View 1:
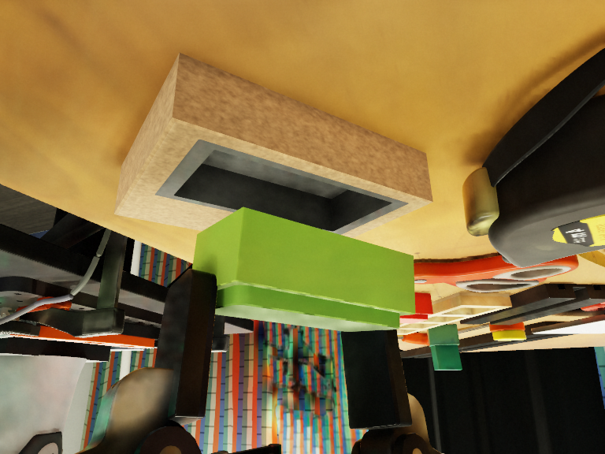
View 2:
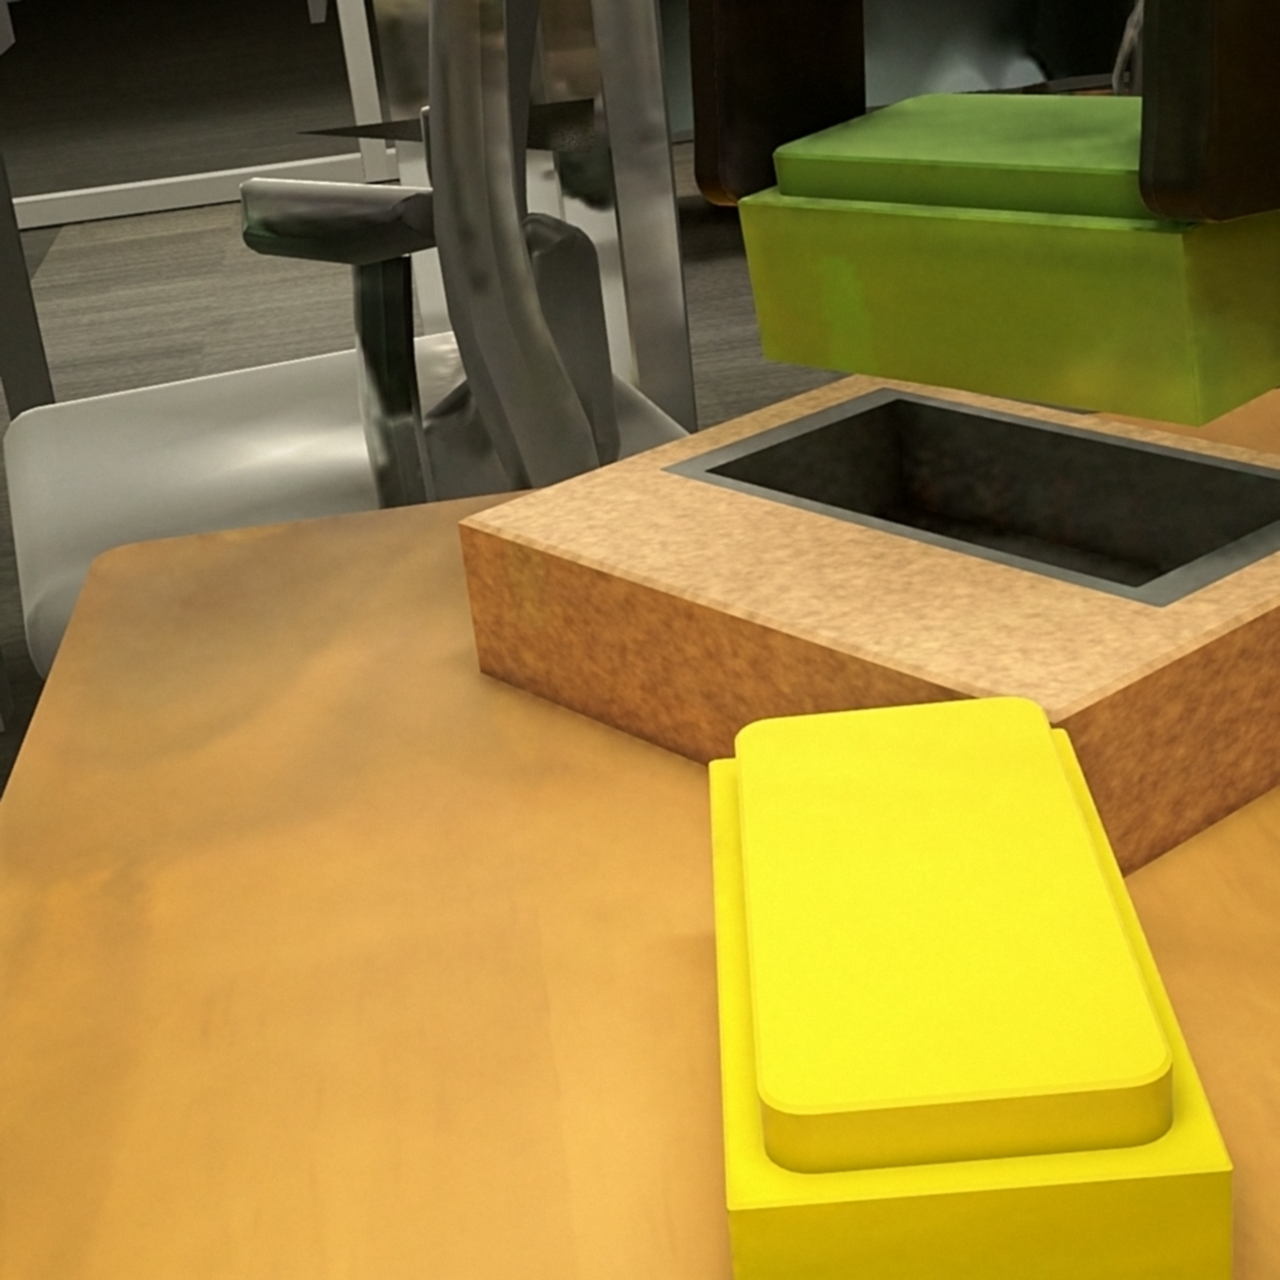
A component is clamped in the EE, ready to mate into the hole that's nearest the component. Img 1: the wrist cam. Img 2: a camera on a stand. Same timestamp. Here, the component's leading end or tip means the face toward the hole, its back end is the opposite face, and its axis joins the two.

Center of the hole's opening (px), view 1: (286, 199)
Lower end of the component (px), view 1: (308, 245)
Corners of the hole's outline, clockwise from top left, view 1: (213, 149), (392, 202), (333, 231), (173, 195)
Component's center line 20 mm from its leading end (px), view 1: (304, 307)
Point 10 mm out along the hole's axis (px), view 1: (286, 227)
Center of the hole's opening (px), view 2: (1001, 481)
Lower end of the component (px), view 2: (1059, 344)
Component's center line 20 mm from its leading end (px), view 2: (1036, 166)
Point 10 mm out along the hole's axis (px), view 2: (997, 397)
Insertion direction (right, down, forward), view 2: [0.11, 0.92, 0.39]
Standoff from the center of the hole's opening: 16 mm
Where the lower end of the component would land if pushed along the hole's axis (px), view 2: (1064, 482)
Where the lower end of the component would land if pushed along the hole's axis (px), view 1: (307, 199)

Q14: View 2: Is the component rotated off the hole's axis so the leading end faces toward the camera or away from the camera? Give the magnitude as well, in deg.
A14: Away, 1°

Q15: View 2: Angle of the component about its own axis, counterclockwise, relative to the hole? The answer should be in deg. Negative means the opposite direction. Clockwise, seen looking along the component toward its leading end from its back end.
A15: -1

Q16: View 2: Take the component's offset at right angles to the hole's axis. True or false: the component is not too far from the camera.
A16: True

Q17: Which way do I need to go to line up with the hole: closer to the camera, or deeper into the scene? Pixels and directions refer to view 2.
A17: Deeper into the scene.

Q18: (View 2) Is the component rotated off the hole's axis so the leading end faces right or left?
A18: Right
